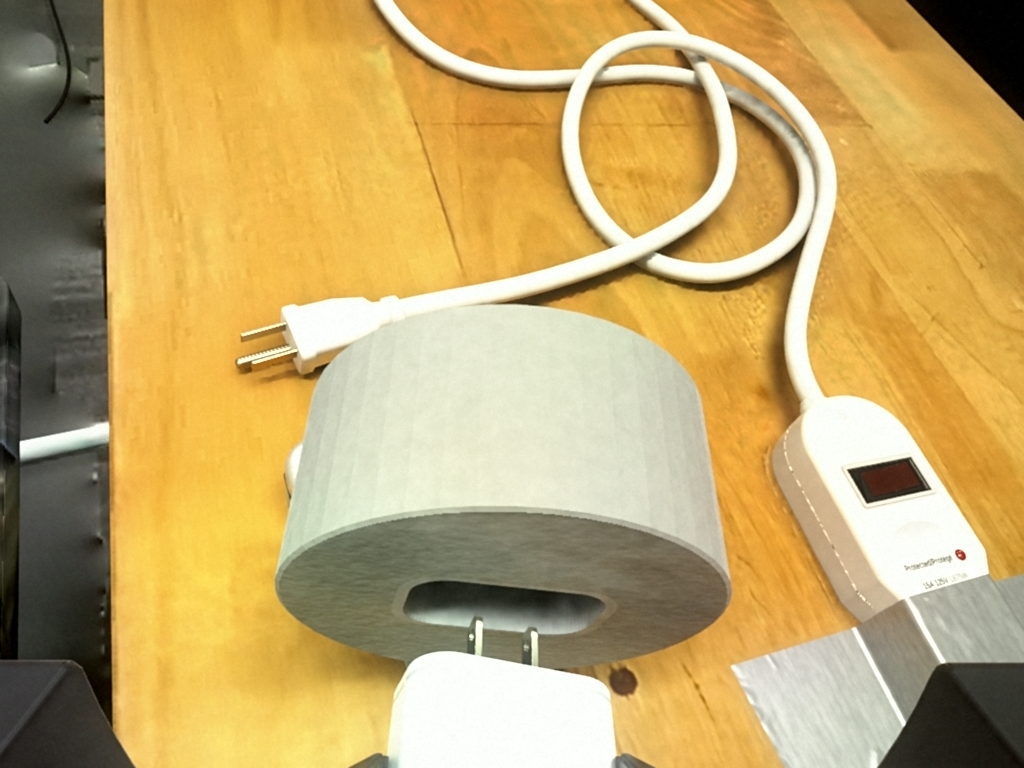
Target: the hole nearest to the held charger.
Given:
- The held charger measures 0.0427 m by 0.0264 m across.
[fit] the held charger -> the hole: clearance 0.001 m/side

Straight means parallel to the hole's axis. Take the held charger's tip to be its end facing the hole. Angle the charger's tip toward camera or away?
toward
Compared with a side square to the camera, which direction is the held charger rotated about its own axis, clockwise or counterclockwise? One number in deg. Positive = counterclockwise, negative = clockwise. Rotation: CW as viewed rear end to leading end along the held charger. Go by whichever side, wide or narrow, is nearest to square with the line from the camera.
-19
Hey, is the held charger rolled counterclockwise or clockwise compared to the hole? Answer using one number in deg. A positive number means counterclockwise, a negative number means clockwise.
-6
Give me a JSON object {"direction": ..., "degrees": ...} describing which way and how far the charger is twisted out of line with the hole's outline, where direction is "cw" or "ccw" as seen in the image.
{"direction": "cw", "degrees": 6}
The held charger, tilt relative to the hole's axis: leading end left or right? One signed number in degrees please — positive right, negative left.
-1
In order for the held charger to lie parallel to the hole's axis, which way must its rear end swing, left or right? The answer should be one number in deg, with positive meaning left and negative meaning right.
+1
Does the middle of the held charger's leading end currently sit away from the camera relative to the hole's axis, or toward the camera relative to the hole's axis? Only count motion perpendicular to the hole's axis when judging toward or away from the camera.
toward
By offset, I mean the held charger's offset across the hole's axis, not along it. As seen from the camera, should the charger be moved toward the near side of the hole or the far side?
far
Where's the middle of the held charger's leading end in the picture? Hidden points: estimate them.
(502, 625)
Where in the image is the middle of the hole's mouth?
(503, 609)
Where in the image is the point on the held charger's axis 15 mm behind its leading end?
(502, 689)
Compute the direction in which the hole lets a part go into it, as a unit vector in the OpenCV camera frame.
[0.01, -0.81, 0.59]
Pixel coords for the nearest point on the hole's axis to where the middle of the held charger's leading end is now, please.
(502, 629)
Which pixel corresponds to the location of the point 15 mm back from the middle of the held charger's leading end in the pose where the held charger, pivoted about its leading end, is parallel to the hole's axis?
(501, 695)
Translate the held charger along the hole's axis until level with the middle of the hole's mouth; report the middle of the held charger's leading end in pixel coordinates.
(503, 605)
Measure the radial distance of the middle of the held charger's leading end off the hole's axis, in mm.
3 mm
